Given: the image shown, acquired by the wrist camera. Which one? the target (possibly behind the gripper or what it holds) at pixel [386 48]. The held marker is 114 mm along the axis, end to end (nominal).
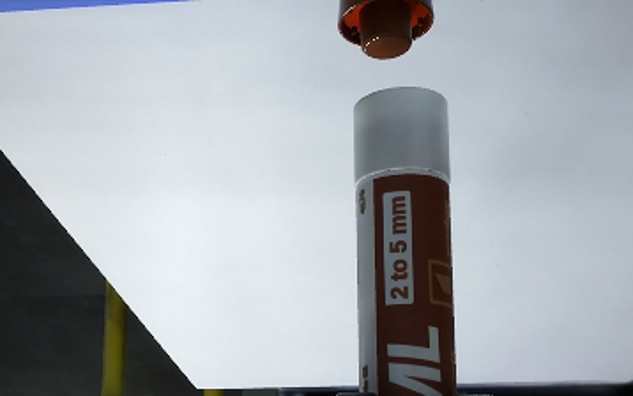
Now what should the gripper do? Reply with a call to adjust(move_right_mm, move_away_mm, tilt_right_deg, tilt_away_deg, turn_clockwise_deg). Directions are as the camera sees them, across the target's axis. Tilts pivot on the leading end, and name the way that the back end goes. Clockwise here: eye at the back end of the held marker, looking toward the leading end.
adjust(-2.1, 3.6, 1, -1, 0)
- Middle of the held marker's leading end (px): [400, 107]
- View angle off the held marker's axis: 65°
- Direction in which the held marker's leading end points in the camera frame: [0.01, -0.98, 0.19]
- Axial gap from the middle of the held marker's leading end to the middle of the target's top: 14.5 mm
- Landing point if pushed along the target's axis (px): [397, 38]
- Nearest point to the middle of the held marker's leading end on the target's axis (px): [389, 116]
